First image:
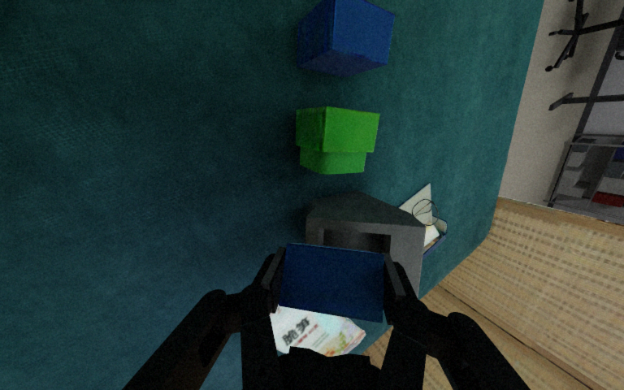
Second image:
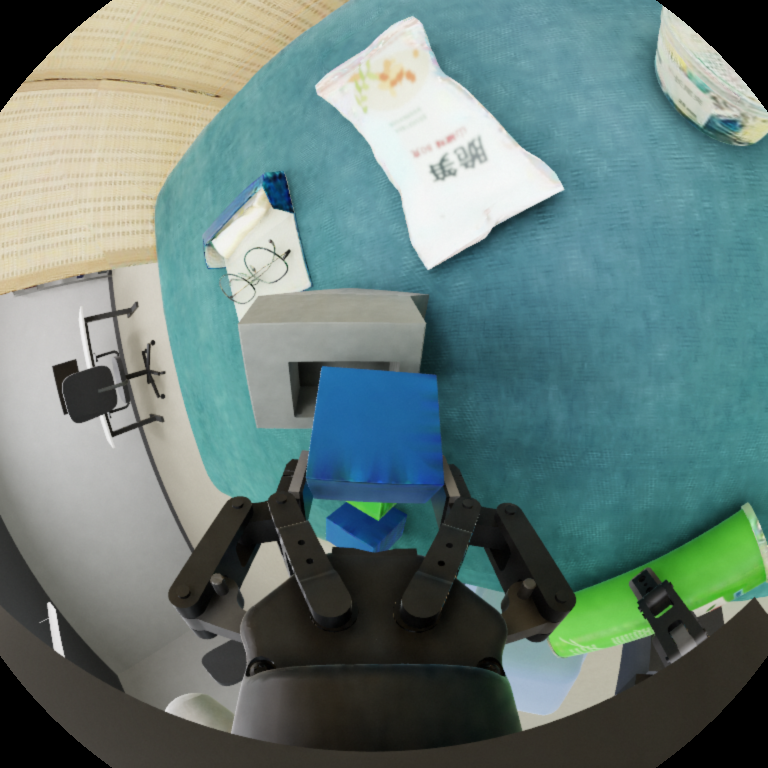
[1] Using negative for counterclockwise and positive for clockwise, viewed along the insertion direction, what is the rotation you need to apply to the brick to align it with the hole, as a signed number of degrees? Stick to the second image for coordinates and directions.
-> -2°
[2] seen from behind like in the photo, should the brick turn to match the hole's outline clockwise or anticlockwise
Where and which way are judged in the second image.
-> anticlockwise
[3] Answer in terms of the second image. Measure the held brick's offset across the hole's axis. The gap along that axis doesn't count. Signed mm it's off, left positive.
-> -19.9 mm
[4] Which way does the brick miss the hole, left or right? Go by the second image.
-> right
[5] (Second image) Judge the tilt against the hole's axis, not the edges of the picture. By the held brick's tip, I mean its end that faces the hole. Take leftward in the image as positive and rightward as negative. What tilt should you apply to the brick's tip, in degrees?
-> 7°
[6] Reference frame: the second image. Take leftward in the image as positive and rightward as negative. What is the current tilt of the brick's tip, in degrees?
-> -7°
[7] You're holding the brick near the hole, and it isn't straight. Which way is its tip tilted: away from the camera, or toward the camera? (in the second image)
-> toward
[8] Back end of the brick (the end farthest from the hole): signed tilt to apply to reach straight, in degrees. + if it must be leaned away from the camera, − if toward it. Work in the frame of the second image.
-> -22°
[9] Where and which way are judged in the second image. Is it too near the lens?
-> Yes
